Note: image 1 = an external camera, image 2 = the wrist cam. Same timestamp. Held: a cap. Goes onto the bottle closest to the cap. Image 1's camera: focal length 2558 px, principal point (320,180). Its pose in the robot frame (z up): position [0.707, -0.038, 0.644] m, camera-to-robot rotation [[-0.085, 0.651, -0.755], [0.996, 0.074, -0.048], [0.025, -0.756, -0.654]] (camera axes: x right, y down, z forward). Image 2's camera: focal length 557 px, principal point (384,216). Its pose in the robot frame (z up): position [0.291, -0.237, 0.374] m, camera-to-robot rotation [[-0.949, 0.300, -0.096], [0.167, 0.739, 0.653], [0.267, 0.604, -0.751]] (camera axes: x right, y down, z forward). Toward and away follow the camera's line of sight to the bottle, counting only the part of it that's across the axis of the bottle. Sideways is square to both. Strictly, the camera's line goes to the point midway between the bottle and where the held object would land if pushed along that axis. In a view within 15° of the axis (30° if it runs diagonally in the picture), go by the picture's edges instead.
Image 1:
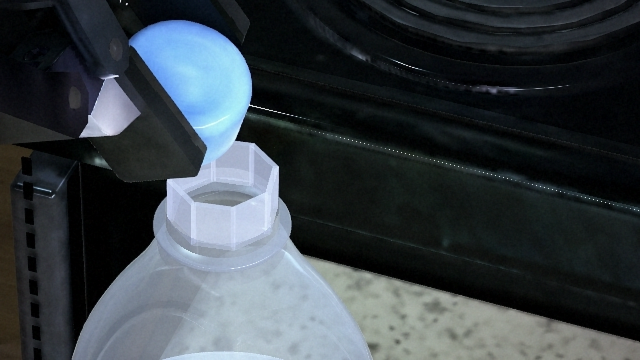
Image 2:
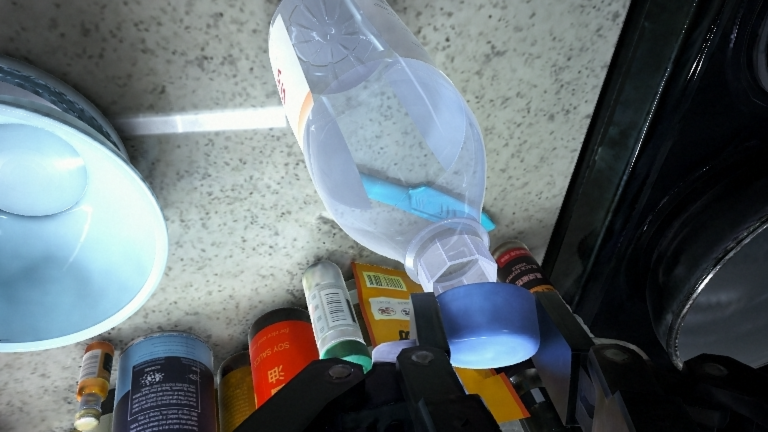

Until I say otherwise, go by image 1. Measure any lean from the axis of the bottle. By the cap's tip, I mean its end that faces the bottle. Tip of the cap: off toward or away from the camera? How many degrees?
Away, 19°
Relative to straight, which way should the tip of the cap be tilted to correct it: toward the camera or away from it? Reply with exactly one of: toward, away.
toward
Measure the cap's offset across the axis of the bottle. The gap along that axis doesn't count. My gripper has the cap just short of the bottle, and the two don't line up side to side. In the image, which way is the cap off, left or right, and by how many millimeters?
Left, 11.6 mm
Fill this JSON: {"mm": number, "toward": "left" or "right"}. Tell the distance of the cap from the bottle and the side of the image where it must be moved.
{"mm": 11.6, "toward": "right"}
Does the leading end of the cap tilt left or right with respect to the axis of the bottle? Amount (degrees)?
left, 13 deg
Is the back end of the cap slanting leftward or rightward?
It slants rightward.
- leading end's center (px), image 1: (172,108)
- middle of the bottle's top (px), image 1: (223,173)
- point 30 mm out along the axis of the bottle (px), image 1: (223,74)
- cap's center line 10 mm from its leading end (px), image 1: (182,86)
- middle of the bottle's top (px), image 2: (463,284)
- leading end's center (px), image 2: (481,304)
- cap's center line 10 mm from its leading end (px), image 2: (485,336)
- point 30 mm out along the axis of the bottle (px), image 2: (500,352)
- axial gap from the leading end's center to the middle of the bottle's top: 19.6 mm
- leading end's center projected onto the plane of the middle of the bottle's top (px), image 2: (457,262)
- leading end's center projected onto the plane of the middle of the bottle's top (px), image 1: (173,173)
